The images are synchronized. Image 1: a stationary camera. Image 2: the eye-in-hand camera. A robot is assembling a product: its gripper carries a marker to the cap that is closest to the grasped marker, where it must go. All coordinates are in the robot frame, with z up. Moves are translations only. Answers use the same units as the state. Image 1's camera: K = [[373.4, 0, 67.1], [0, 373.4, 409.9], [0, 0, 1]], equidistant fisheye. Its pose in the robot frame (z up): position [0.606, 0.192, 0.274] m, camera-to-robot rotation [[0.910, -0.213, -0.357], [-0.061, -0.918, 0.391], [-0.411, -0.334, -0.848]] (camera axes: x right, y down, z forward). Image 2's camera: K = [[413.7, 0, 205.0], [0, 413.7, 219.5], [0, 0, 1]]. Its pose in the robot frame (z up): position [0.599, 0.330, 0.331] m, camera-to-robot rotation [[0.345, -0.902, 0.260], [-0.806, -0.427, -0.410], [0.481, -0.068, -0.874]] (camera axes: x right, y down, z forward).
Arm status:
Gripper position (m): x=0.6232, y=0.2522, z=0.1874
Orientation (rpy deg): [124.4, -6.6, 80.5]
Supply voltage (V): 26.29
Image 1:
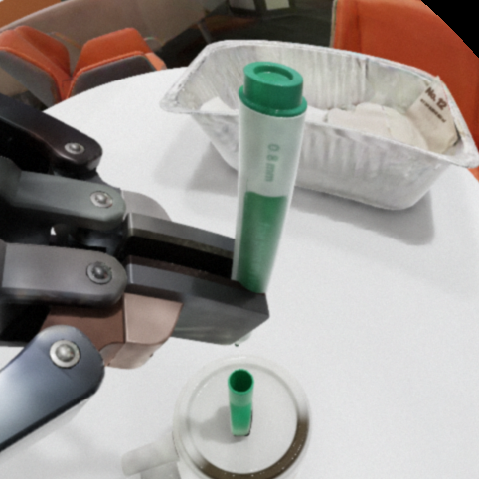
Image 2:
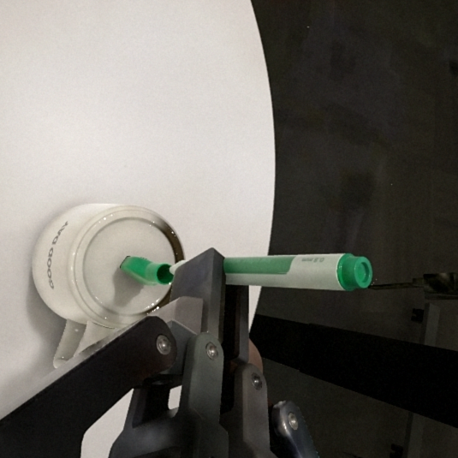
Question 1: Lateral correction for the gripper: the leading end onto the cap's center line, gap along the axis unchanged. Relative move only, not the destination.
x=-0.0001, y=-0.0068, z=0.0000

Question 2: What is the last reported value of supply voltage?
26.29 V
